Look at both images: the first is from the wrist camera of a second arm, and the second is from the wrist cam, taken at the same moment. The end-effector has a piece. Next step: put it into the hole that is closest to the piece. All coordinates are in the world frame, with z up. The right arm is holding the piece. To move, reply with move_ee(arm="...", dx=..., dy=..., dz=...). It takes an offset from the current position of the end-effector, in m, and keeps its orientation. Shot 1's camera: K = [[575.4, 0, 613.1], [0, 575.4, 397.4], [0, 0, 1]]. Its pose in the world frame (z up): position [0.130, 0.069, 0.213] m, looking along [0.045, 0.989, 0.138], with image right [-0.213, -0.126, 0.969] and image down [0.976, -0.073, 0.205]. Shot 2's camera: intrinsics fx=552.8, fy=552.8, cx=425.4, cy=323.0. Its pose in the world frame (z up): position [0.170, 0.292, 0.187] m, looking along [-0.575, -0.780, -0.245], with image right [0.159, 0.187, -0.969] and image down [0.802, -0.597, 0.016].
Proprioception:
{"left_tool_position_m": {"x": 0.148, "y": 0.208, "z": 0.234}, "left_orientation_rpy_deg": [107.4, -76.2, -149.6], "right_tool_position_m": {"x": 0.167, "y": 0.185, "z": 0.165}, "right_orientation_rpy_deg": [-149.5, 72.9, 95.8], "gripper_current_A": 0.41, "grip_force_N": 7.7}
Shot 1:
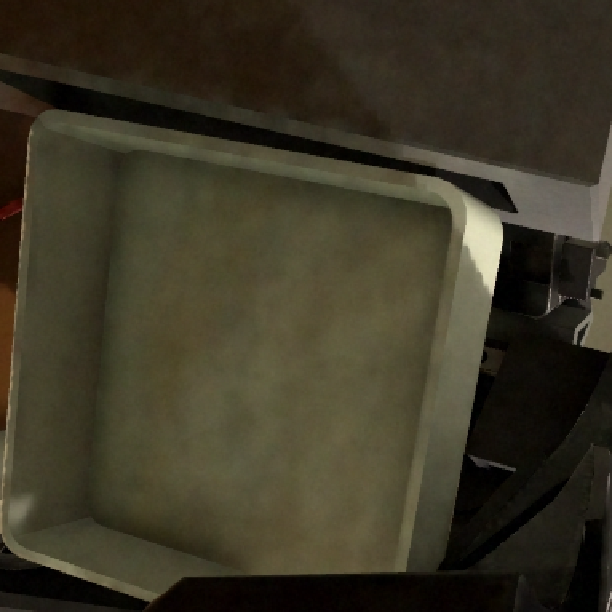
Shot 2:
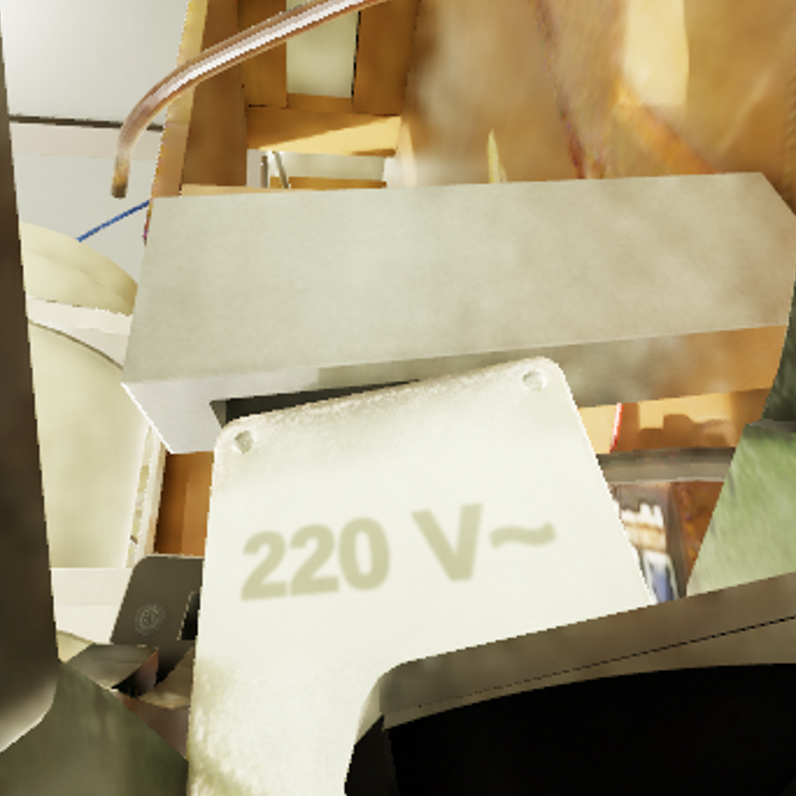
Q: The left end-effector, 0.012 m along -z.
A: move_ee(arm="left", dx=0.000, dy=0.000, dz=-0.012)
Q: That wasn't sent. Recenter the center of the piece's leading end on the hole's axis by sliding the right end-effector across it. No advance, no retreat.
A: move_ee(arm="right", dx=0.000, dy=-0.002, dz=-0.001)
